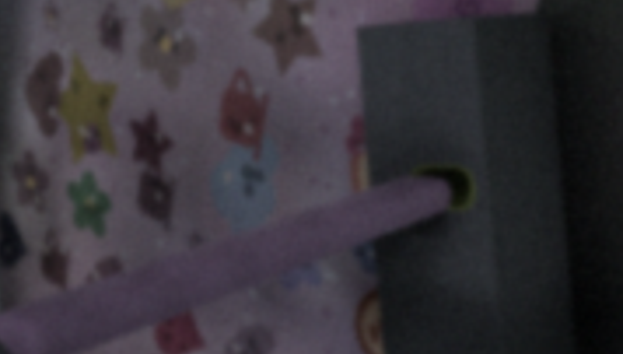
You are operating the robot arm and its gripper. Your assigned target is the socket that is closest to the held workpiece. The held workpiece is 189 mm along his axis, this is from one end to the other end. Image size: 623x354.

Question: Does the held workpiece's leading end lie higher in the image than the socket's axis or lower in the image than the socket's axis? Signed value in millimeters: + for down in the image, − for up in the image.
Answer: 0.1
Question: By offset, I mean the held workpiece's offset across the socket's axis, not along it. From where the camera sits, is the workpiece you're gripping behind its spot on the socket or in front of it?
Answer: Behind
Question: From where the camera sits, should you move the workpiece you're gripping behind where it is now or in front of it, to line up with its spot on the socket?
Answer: In front
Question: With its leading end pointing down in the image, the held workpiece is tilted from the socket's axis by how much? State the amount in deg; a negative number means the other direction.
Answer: -2
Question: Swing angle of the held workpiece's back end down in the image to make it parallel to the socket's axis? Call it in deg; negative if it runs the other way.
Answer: -2
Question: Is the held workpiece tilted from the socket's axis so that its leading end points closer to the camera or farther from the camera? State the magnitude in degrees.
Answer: Closer, 2°
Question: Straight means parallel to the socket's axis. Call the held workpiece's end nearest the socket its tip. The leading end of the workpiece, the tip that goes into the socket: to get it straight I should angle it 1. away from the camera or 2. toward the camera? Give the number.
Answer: 1
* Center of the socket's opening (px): (441, 187)
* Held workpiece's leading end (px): (430, 191)
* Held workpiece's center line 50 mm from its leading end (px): (274, 246)
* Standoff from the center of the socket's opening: 1.9 mm
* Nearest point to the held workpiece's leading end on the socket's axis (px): (436, 188)
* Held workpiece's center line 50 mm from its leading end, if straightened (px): (280, 236)
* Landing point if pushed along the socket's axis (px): (435, 189)
